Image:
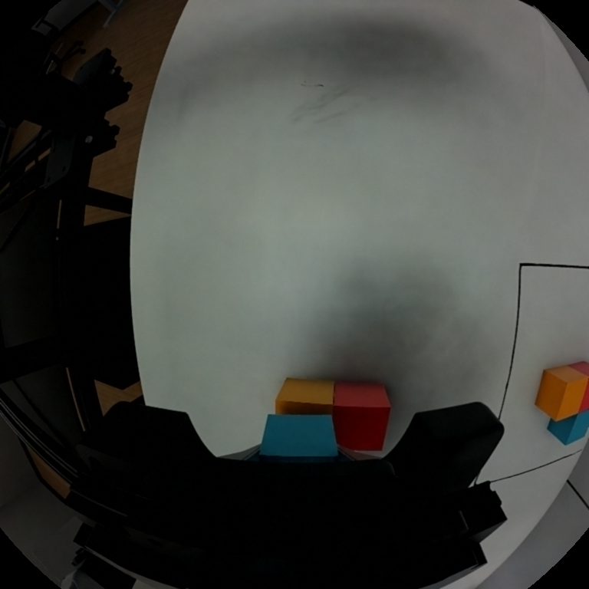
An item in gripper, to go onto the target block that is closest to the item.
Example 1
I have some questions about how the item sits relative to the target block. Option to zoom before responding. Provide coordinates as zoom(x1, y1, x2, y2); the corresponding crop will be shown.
zoom(250, 390, 370, 510)
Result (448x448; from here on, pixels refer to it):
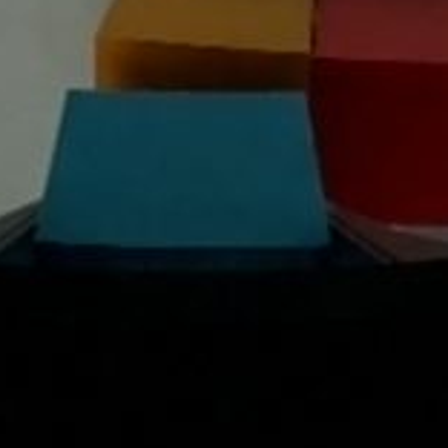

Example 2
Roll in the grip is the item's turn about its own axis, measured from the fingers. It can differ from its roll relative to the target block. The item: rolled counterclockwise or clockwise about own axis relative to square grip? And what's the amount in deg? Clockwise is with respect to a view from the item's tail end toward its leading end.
0°

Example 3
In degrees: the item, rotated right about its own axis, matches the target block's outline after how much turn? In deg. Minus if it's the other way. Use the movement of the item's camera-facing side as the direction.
1

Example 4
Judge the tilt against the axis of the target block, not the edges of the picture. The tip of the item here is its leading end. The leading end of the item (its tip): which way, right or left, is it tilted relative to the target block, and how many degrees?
Left, 8°

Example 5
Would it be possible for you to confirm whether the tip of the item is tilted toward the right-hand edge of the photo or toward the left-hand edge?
It is tilted toward the left-hand edge.
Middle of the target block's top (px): (196, 132)
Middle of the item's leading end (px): (183, 181)
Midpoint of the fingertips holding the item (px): (174, 220)
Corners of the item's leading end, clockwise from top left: (66, 87), (304, 90), (289, 259), (75, 256)
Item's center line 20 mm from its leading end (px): (182, 255)
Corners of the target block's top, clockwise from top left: (93, 32), (310, 52), (294, 219), (94, 198)
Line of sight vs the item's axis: 39°
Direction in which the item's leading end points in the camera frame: [0.03, -0.12, 0.99]
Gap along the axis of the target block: 16.6 mm
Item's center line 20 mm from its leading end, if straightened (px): (164, 252)
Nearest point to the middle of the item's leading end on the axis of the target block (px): (183, 182)
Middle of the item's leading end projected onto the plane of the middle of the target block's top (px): (197, 131)
